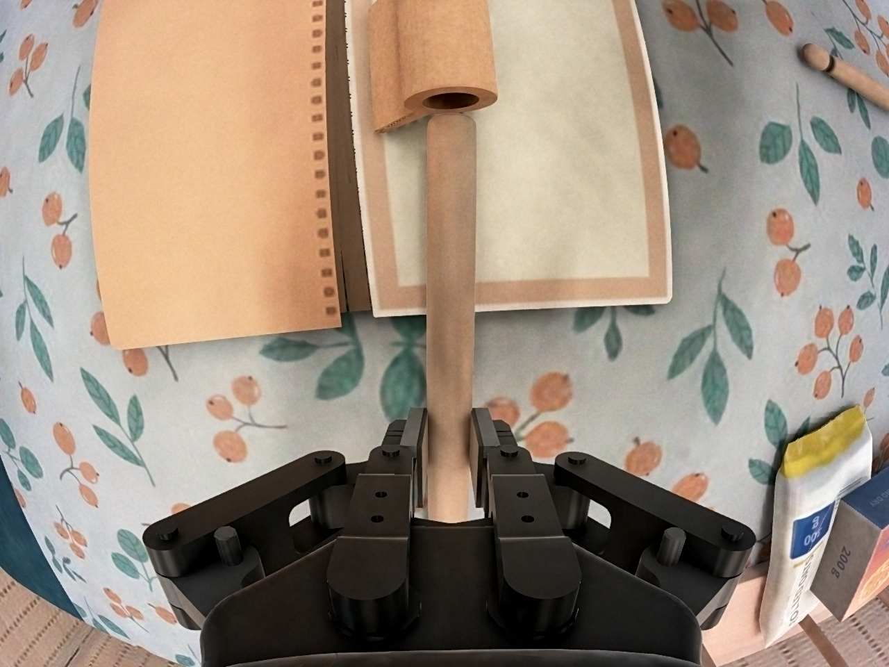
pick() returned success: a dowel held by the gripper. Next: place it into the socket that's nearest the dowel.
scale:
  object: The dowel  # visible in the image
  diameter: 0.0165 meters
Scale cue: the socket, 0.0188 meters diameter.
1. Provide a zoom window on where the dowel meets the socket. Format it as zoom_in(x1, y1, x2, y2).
zoom_in(320, 40, 600, 320)
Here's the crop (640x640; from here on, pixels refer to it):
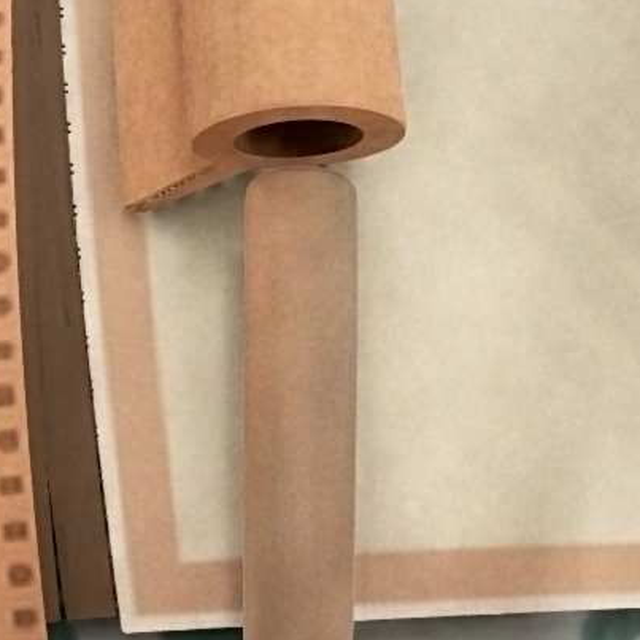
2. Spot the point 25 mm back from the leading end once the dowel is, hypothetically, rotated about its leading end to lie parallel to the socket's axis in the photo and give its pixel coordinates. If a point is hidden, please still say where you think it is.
[313, 330]
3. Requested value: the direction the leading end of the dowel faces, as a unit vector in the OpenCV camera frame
[0.01, -0.97, -0.23]
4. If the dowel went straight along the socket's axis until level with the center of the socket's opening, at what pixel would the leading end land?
[300, 147]
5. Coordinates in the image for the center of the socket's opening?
[298, 139]
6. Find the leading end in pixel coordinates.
[301, 169]
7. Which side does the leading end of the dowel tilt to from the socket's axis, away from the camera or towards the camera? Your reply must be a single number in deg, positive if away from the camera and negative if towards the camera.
+1.4
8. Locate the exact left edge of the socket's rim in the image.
[233, 145]
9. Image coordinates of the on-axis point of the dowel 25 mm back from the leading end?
[300, 330]
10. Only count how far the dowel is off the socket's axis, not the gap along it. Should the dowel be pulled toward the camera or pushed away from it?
pulled
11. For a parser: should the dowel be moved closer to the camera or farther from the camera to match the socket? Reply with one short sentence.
It should be moved closer to the camera.
